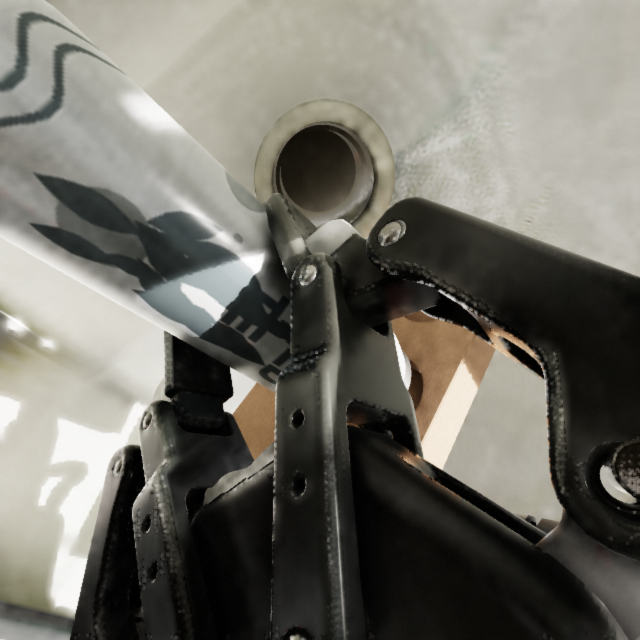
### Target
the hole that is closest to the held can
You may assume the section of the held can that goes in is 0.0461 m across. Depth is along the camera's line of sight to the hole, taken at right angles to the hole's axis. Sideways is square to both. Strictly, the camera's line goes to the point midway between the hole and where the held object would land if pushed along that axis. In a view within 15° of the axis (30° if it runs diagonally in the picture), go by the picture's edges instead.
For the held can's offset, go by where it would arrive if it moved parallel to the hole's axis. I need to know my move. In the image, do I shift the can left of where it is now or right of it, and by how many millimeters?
Left of it, 1.1 mm
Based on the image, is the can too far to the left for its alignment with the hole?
No
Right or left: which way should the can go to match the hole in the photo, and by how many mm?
Left, 1.1 mm
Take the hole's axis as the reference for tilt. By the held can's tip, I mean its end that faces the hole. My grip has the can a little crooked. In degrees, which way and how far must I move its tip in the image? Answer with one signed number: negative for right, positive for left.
9°
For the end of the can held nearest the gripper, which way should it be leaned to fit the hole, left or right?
right
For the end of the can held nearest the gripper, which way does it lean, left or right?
left
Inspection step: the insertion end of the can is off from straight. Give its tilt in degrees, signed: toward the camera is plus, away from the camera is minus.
-2°
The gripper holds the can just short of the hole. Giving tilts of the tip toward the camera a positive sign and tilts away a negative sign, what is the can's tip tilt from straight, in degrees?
-2°
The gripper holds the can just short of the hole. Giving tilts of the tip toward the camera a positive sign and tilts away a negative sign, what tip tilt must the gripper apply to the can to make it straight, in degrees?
+2°
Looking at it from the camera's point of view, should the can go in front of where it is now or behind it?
behind
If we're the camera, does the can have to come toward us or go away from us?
away from us
